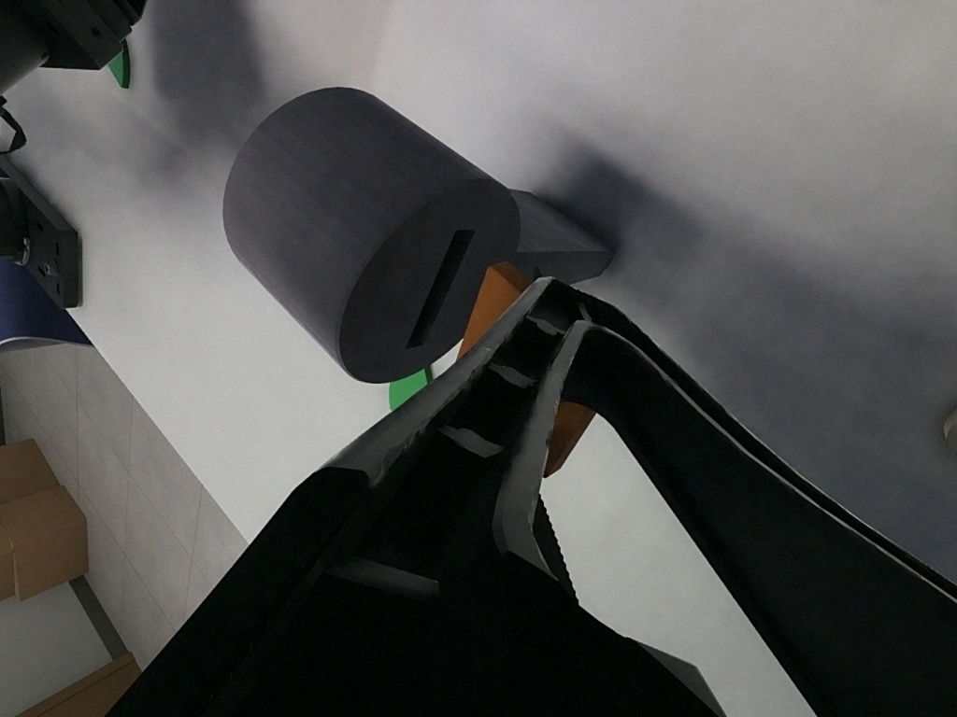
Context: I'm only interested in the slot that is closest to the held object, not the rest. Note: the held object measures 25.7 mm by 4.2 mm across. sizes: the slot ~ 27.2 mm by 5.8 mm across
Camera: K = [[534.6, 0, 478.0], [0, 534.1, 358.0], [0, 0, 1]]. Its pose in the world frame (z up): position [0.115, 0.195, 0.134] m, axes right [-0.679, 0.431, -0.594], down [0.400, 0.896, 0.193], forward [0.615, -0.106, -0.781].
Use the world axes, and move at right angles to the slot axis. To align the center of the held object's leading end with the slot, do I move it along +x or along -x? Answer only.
+x
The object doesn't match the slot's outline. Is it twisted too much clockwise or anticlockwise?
anticlockwise
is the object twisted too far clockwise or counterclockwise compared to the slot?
counterclockwise
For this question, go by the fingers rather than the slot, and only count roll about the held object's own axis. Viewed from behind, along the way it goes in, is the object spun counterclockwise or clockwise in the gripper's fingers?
counterclockwise
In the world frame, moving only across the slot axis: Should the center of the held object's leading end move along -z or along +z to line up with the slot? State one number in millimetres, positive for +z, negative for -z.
-5.8
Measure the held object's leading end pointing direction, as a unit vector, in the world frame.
[0.44, -0.89, -0.08]
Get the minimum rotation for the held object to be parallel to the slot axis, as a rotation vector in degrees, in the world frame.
[-4, -2, 1]
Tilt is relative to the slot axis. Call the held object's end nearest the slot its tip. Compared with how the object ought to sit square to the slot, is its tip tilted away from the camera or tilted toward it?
Away from the camera
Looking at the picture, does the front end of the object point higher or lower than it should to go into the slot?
higher
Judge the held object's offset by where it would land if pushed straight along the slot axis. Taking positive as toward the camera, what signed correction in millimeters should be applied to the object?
-6.7 mm
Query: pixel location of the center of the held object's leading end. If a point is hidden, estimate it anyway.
(475, 323)
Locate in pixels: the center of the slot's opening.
(438, 292)
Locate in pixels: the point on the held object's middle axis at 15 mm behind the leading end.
(535, 380)
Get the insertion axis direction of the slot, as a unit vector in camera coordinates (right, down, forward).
[-0.69, -0.62, 0.37]
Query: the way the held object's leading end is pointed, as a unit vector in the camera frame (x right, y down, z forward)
[-0.64, -0.64, 0.43]
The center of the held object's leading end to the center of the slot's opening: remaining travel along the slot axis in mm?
13.2 mm
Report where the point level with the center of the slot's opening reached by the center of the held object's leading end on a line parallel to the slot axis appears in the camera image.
(424, 280)
